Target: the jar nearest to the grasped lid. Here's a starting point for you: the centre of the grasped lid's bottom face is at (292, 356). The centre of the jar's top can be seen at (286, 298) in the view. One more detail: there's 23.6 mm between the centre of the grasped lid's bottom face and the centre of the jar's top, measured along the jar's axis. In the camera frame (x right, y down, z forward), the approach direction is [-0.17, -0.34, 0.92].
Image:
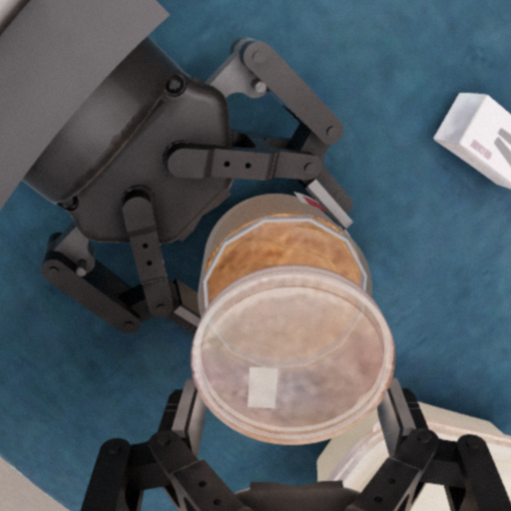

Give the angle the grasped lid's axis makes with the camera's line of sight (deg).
33

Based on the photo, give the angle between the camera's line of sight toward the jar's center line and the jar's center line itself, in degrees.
25

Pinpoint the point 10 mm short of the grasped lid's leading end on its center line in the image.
(293, 369)

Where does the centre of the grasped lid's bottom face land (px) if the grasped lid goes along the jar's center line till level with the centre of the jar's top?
(286, 331)

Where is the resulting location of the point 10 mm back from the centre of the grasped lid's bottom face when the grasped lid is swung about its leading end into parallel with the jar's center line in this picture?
(296, 369)

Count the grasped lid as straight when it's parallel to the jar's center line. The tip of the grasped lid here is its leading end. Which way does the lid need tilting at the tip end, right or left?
Left

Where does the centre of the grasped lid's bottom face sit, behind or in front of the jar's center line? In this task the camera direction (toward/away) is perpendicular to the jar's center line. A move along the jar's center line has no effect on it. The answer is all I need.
behind
